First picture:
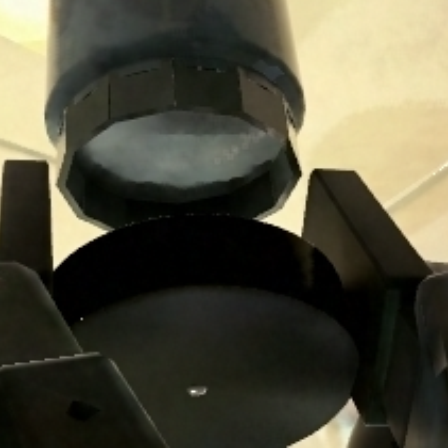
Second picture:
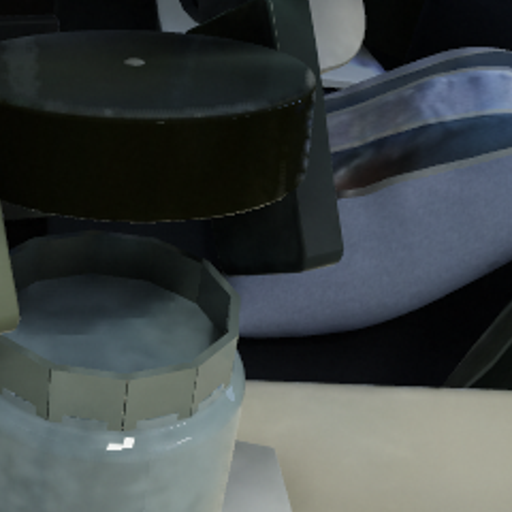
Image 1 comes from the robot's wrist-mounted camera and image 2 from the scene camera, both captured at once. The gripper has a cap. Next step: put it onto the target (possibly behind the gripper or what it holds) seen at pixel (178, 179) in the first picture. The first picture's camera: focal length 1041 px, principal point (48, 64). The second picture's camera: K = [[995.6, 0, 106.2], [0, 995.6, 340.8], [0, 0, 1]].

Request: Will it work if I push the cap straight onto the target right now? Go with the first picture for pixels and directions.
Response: Not yet. Tilt the cap's rear end 2° left and 8° to the far side, pivoting on its leading end. Move the cap 2 mm to the near side. Then slide it straight on.
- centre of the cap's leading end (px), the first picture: (188, 312)
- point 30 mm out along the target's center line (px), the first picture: (191, 360)
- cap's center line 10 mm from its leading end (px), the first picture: (195, 373)
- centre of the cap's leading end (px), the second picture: (131, 160)
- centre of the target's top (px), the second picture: (108, 296)
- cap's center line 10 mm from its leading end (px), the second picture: (133, 82)
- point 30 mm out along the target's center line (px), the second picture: (127, 94)
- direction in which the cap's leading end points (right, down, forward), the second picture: [-0.02, 0.88, 0.47]
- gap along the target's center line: 22 mm
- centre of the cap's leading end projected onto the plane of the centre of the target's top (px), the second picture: (117, 302)
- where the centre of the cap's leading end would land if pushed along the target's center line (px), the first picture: (179, 186)
